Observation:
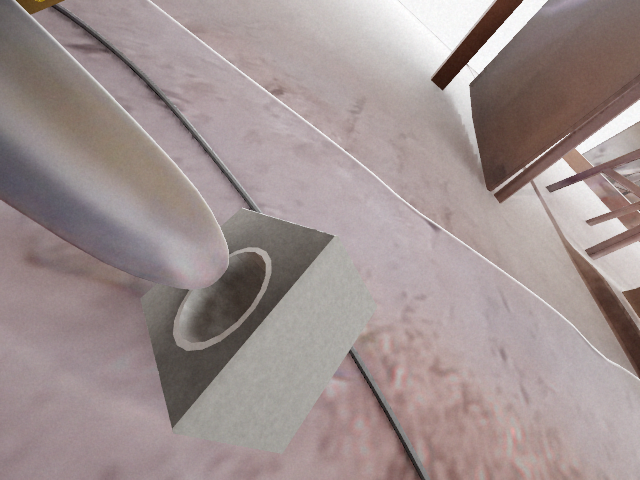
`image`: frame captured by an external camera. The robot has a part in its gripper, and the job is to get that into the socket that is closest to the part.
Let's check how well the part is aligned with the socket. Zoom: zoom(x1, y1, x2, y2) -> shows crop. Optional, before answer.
zoom(10, 30, 380, 400)
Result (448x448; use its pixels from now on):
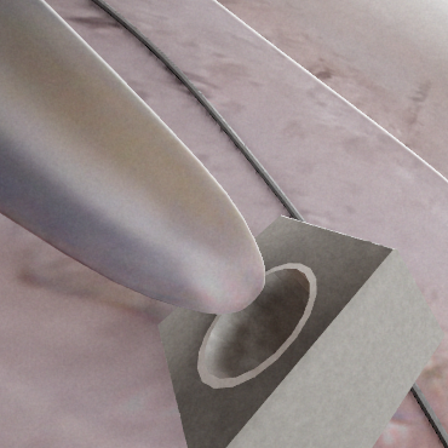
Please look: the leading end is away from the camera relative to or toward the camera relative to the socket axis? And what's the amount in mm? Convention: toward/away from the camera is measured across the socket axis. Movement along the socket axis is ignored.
Away, 9.3 mm
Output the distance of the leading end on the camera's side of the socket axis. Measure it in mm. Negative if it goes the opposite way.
-9.3
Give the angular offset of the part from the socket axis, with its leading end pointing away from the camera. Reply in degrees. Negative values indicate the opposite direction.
-7
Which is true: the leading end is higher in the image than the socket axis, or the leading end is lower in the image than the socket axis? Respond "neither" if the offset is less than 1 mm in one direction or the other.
Higher
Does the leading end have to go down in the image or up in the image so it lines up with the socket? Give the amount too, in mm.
Down, 2.6 mm
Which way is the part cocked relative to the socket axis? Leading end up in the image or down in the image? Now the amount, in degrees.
Down, 1°
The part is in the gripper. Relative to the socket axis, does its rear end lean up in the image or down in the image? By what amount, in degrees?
Up, 1°
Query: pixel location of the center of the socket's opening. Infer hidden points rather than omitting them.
(257,315)
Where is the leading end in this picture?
(248,295)
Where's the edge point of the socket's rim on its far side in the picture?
(235,297)
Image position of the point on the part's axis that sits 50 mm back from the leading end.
(66,141)
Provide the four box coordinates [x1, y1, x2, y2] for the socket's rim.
[205, 268, 309, 377]
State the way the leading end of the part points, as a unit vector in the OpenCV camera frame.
[0.50, 0.70, 0.51]
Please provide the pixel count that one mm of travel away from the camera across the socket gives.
1.9
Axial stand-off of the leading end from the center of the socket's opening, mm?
1.2 mm
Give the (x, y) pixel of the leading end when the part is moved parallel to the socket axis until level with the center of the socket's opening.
(251,298)
